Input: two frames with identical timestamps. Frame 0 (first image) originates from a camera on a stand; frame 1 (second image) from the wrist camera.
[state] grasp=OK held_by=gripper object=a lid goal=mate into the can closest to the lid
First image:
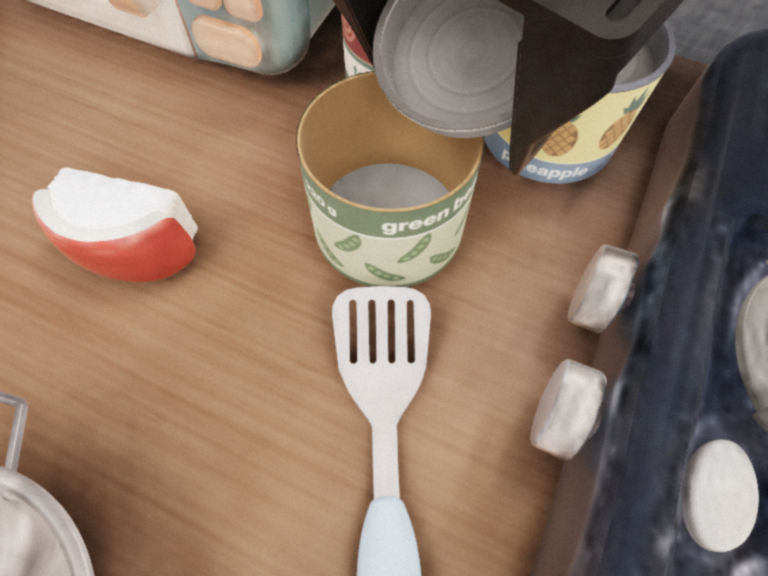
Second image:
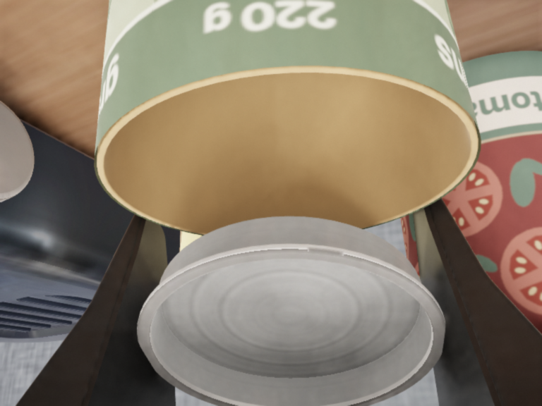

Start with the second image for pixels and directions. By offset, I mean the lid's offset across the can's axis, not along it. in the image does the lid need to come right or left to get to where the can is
right
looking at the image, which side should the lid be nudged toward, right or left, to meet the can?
right
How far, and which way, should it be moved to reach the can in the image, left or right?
0.8 mm right
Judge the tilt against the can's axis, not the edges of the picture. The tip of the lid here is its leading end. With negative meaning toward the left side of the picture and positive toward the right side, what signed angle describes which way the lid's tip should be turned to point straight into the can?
-2.4°
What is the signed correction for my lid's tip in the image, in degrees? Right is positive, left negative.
-2.4°
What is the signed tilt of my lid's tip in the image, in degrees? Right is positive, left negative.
2.4°
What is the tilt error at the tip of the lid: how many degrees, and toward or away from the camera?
24.4° away from the camera
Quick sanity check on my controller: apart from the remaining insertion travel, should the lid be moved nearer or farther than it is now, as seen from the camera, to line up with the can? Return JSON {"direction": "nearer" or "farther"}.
{"direction": "nearer"}
